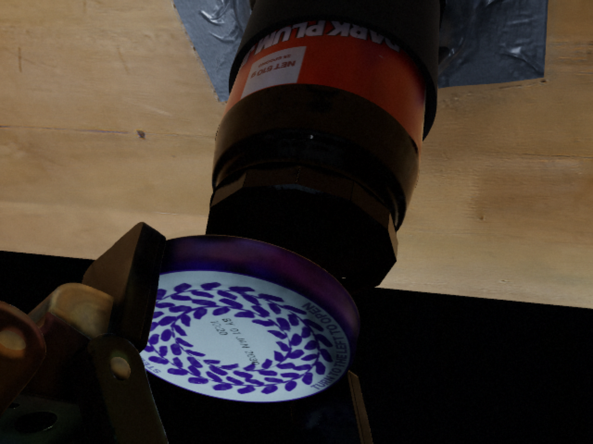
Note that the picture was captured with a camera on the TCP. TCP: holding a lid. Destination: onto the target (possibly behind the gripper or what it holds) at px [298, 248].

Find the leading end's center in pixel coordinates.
(237, 316)
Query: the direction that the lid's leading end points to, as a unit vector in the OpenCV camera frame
[0.11, -0.72, 0.68]
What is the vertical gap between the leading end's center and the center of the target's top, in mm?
30.3 mm
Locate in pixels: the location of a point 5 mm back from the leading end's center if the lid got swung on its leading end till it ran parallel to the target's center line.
(232, 332)
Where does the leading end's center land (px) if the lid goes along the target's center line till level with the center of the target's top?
(260, 228)
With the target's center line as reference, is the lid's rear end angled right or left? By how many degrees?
right, 3°
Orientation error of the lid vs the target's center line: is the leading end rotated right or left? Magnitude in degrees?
left, 3°
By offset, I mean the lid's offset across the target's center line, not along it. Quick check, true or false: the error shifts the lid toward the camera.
True
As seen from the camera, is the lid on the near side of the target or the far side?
near
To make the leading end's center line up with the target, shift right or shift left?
right
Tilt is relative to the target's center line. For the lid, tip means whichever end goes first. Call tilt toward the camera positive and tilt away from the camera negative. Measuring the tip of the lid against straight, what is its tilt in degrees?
-6°
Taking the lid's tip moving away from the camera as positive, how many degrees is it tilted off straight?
6°
